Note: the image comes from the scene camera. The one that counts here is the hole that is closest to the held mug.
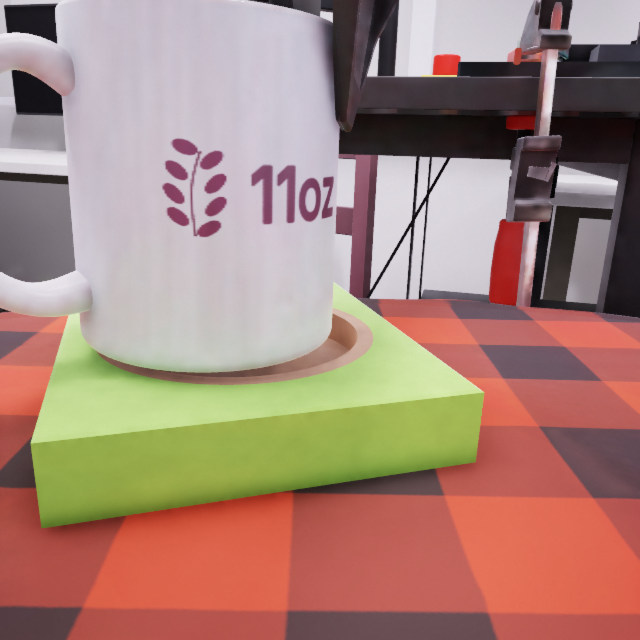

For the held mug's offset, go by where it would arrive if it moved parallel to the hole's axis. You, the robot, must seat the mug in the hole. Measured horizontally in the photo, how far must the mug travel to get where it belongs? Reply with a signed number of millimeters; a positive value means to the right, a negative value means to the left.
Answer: +9.4 mm
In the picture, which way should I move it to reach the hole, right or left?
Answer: right
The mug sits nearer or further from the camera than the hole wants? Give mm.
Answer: Nearer, 4.9 mm.
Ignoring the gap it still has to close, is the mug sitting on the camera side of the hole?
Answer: Yes
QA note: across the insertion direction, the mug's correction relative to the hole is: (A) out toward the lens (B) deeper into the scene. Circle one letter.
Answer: B
